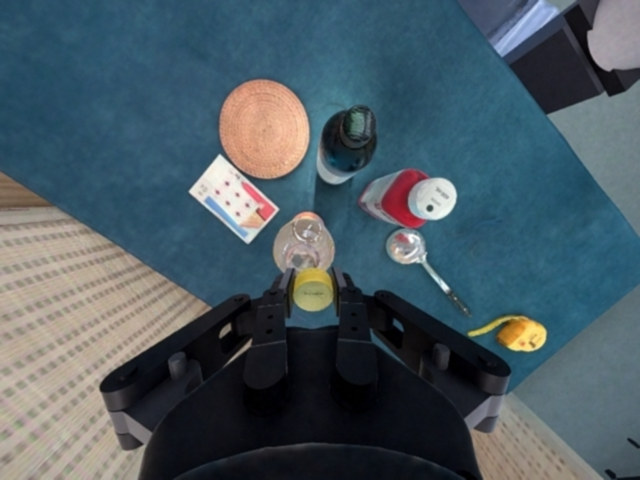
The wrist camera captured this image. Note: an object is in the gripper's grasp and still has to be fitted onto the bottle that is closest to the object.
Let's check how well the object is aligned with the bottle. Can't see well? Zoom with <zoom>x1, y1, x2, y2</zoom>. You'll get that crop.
<zoom>260, 230, 360, 330</zoom>
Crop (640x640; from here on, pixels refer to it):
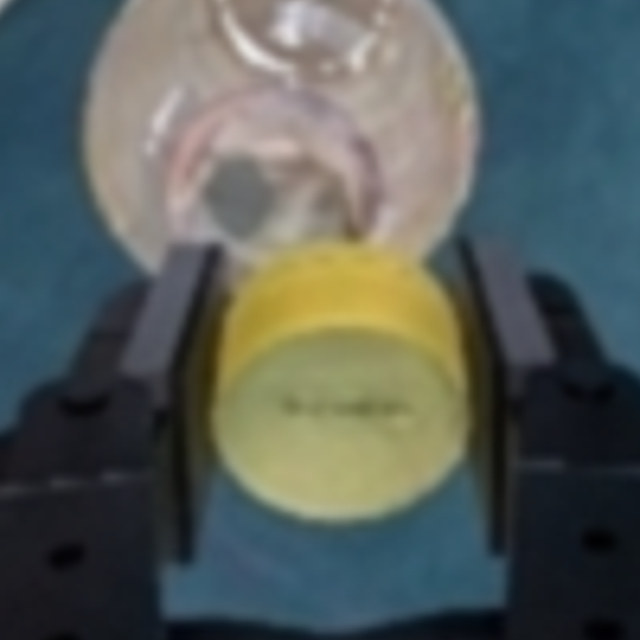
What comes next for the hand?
Tilt the object's tail end 13 deg toward the camera, pivoting on its leading end. Shift the object 1.08 cm left and 1.22 cm toward the camera. Then slide it straight on.
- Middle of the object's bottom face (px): x=341, y=337
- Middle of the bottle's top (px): x=266, y=228
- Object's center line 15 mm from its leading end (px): x=341, y=417
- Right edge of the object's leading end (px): x=456, y=342
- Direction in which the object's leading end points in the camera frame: [-0.04, -0.43, 0.90]
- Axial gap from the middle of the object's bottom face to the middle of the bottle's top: 0.53 cm
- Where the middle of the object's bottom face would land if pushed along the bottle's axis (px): x=341, y=320
